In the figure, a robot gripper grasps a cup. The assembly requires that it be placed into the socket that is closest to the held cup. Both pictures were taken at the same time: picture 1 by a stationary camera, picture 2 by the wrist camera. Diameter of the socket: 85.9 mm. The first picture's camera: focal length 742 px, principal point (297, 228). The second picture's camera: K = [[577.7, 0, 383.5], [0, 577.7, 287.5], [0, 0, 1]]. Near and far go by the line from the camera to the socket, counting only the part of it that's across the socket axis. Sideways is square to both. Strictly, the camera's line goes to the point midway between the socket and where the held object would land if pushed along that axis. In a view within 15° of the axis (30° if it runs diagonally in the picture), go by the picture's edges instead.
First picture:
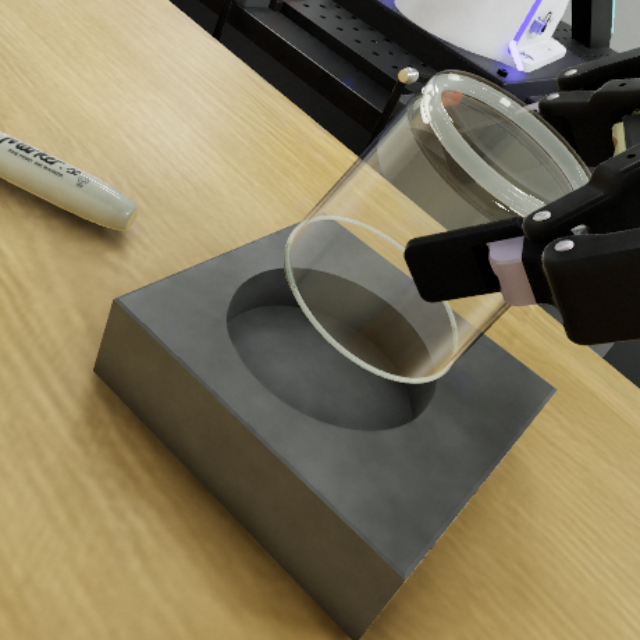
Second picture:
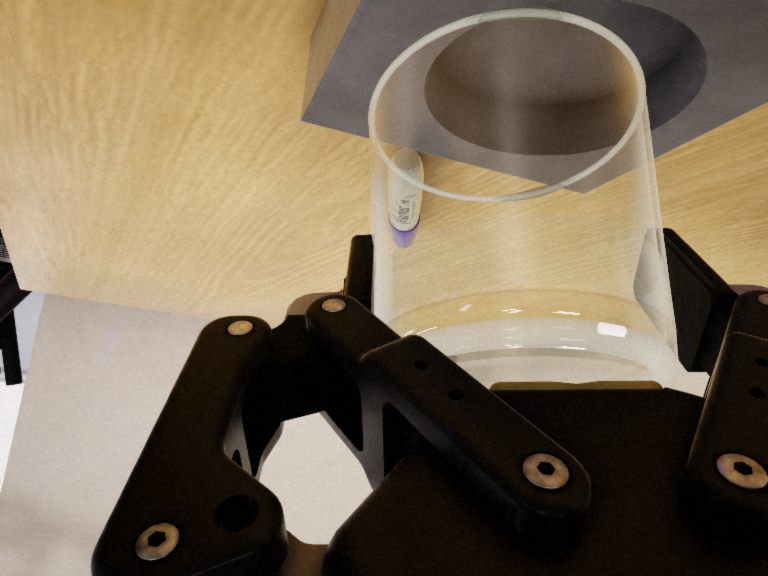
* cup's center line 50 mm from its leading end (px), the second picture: (511, 262)
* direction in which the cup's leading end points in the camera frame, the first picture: [-0.50, 0.65, 0.57]
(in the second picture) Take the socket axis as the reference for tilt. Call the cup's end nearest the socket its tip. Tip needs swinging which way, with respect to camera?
Toward the camera.
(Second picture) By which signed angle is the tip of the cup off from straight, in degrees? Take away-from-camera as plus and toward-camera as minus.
+11°
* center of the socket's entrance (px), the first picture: (333, 341)
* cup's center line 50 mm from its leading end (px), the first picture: (449, 213)
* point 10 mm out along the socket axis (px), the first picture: (343, 323)
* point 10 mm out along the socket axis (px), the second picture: (557, 122)
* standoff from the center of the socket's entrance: 14.1 mm
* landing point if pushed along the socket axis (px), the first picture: (358, 321)
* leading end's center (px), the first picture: (371, 296)
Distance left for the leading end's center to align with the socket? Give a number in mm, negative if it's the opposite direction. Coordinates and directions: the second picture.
-16.9
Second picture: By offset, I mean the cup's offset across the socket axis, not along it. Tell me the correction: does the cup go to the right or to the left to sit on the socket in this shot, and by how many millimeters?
To the right, 16.9 millimeters
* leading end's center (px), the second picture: (502, 119)
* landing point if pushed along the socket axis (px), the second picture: (503, 79)
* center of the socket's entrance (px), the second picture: (557, 94)
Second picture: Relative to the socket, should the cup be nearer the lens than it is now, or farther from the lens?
Farther
